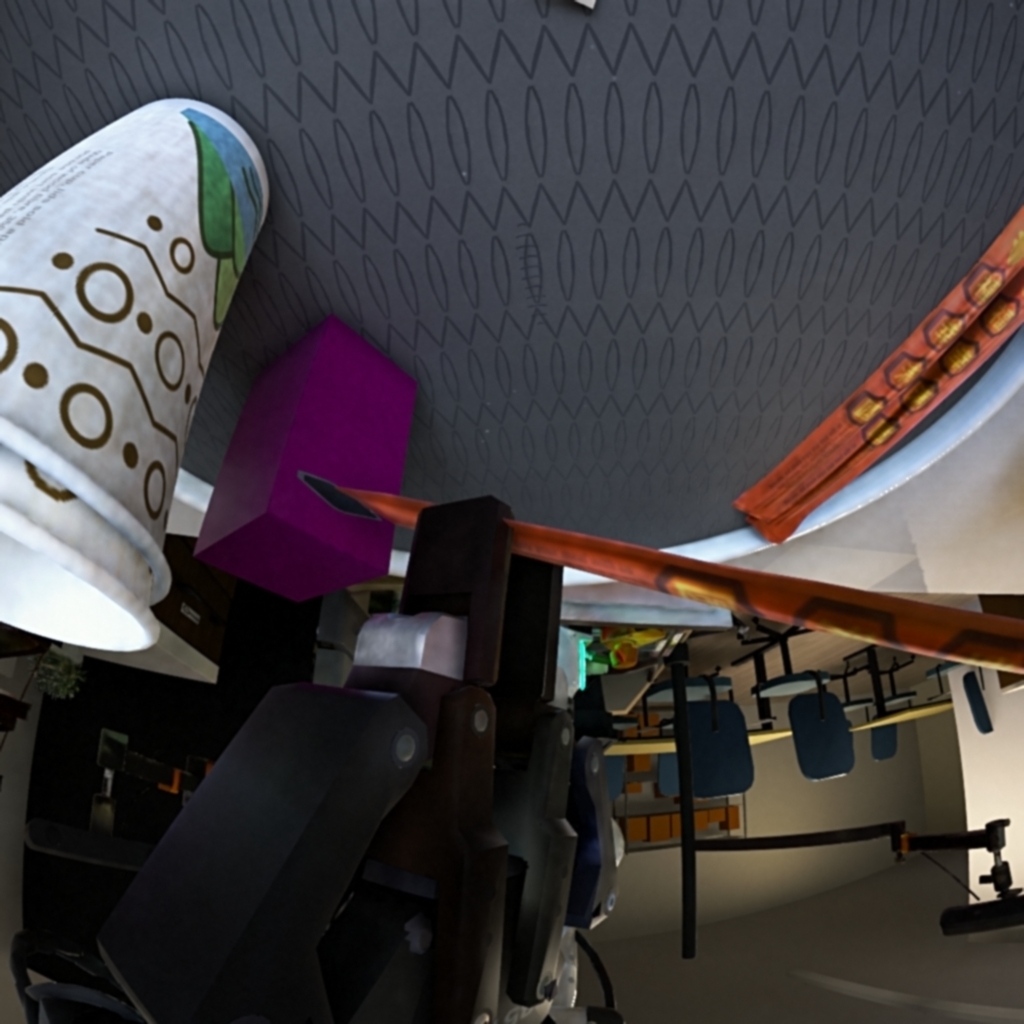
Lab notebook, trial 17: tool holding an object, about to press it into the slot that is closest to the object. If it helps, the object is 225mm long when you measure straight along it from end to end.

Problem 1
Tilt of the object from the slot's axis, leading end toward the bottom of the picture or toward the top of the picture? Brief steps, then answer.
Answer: Leading end at [365, 506]
50 mm back along its center line: [498, 537]
If it were straight, that would be at [504, 444]
The difference has a component of 79.2 px toward the bottom of the picture
At about 4.29 px/mm, that's 79.2 / 4.29 = 18.5 mm
Its tail end leans asin(18.5 / 50) = 22° that way, so its leading end points toward the top of the picture
So: Up
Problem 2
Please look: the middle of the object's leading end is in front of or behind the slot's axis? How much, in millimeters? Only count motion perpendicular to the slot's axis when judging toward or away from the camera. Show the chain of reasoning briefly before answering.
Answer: Leading end at [365, 506], slot at [341, 500]
Gap along the axis ≈ 4.8 mm
Pushed straight in, it lands at [355, 510]
Its miss has a component of 8.2 px away from the viewer
Scale that way ≈ 2.43 px/mm
Offset = 8.2 / 2.43 = 3.4 mm
So: Behind, 3.4 mm
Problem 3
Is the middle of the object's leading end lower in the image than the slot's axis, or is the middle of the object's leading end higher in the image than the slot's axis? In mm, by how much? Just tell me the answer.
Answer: Lower, 4.6 mm
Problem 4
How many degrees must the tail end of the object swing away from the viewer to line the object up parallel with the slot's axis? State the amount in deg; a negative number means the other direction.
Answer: +14
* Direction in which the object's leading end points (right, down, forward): [-0.79, -0.15, 0.60]
